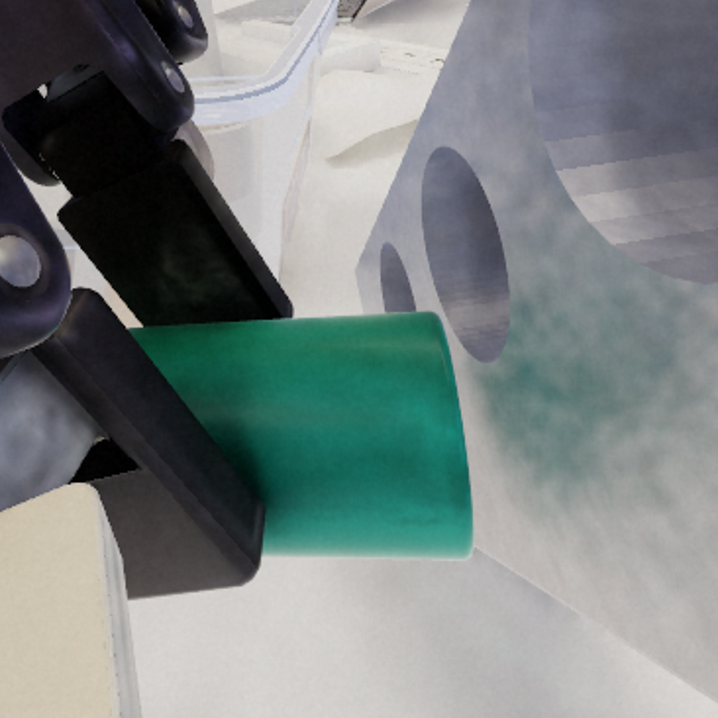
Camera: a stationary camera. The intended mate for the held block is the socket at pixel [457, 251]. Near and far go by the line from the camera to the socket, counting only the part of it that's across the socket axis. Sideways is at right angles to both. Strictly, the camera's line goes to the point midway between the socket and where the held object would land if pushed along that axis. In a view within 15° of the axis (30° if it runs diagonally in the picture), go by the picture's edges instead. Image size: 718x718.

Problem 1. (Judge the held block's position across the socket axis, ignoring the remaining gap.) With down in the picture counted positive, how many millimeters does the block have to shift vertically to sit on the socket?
-22.5 mm

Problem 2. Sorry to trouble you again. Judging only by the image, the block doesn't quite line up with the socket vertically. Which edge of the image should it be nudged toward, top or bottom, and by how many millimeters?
Top, 22.5 mm

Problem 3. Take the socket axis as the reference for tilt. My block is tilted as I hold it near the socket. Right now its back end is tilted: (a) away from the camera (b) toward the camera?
a

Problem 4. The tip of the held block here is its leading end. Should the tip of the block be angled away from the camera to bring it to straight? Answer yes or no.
yes

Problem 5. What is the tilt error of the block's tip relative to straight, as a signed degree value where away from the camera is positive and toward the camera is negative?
-11°

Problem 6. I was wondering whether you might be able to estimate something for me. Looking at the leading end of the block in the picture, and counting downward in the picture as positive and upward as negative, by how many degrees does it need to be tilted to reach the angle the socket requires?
-6°
